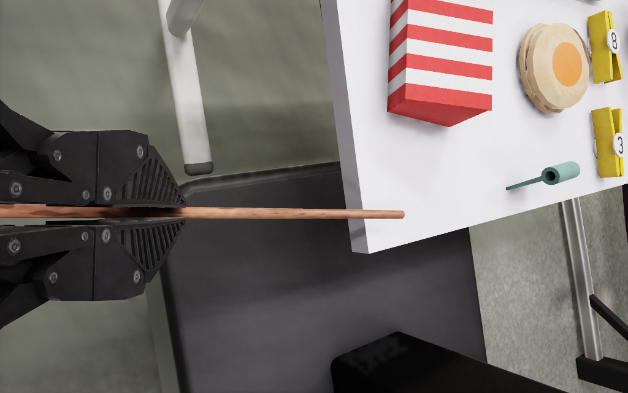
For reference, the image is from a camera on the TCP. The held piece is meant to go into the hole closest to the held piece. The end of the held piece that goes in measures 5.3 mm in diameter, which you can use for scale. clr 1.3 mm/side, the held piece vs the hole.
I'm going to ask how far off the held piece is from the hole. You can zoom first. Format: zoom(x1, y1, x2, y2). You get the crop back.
zoom(308, 50, 628, 370)
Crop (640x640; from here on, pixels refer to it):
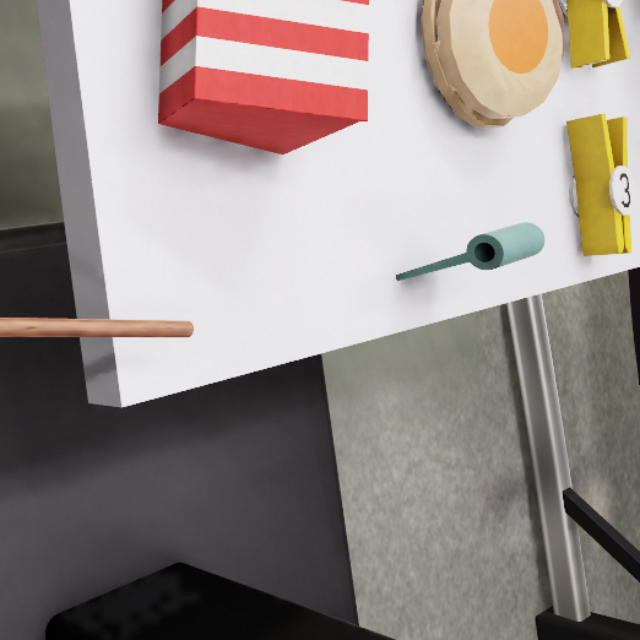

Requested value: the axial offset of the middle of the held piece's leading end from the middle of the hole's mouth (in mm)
155.0 mm

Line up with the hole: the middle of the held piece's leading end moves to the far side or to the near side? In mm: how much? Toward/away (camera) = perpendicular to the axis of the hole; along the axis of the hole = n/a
Near side, 4.3 mm

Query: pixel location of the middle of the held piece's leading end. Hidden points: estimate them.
(190, 328)

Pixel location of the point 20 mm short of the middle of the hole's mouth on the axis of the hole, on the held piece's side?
(456, 261)

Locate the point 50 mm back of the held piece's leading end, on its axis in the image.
(34, 327)

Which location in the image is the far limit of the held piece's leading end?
(186, 330)

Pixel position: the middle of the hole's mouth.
(484, 252)

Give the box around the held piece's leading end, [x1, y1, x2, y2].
[186, 320, 195, 337]

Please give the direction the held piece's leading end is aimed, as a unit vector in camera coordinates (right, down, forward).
[0.96, 0.02, 0.27]

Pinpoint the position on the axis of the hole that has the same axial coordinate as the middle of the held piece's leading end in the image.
(204, 339)

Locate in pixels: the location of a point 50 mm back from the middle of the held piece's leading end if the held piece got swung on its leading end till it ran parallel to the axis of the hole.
(57, 368)

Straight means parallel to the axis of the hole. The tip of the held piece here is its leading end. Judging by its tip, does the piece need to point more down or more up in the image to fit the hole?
up

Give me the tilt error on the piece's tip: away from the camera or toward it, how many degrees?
Toward the camera, 12°

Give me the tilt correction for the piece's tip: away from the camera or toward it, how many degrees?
Away from the camera, 12°
